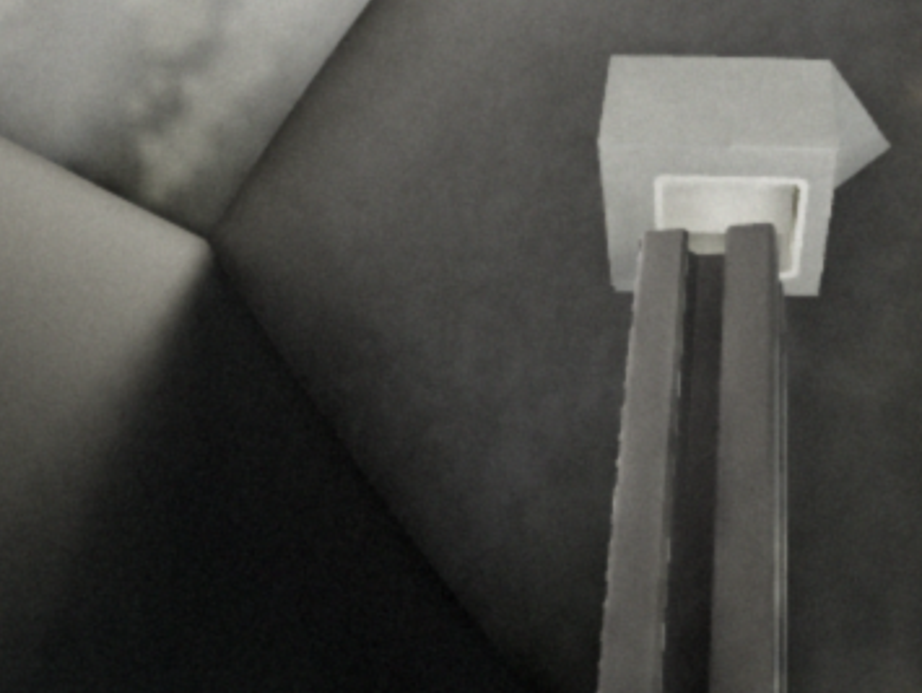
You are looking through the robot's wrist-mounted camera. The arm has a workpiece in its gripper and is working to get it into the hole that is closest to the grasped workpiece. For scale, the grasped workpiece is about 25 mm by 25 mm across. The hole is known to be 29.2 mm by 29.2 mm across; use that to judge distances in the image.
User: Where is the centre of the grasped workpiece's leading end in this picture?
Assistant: (715, 271)

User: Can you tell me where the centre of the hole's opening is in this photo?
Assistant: (729, 229)

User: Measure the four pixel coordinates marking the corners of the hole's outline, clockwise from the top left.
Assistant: (661, 181), (800, 184), (790, 273), (665, 270)

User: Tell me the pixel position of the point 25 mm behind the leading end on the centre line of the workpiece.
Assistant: (710, 378)

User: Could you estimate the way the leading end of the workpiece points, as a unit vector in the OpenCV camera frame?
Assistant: [0.03, -0.82, 0.57]

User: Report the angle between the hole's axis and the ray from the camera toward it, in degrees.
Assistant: 47

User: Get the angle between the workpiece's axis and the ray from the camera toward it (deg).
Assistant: 49

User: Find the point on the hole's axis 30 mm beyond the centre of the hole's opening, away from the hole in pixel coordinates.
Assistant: (728, 337)

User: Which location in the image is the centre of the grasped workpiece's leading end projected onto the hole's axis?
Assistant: (728, 327)

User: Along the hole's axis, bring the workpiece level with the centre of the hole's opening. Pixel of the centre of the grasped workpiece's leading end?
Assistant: (717, 172)

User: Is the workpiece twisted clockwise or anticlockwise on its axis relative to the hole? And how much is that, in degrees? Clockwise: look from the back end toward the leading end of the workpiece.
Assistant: 8 degrees anticlockwise

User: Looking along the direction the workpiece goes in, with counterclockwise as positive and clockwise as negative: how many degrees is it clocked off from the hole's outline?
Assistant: 8°

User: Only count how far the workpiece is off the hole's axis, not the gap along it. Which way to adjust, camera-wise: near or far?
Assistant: Far.

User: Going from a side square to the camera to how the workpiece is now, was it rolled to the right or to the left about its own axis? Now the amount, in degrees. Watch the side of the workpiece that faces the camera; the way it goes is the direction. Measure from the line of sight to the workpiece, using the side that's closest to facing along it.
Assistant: 9 degrees left

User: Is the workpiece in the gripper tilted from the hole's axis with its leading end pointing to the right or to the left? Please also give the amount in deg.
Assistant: 1 degree right
